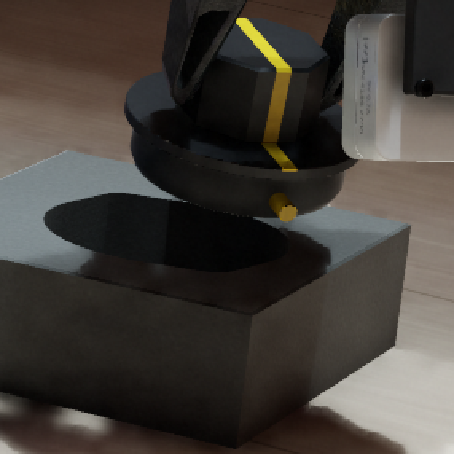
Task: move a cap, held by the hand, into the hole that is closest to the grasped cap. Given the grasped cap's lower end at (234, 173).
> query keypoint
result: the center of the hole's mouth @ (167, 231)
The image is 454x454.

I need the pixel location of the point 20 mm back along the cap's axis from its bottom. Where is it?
(245, 116)
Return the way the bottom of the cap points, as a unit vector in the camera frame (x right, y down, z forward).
[-0.16, 0.89, 0.44]
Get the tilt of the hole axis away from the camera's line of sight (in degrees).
75
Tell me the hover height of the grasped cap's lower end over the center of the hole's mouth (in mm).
22
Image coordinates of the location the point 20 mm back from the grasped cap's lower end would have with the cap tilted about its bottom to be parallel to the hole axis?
(242, 113)
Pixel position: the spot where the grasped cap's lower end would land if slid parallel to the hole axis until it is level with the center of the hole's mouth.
(227, 238)
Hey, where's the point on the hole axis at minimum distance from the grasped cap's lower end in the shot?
(174, 166)
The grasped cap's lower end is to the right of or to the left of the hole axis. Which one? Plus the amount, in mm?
20 mm right
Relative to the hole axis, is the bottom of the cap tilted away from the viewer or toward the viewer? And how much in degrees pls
9° away
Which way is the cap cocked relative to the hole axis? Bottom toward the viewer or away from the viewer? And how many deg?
9° away
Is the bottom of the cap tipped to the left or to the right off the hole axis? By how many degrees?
4° left
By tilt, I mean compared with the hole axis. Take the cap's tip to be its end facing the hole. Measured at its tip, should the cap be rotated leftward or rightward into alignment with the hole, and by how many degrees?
Rightward, 4°
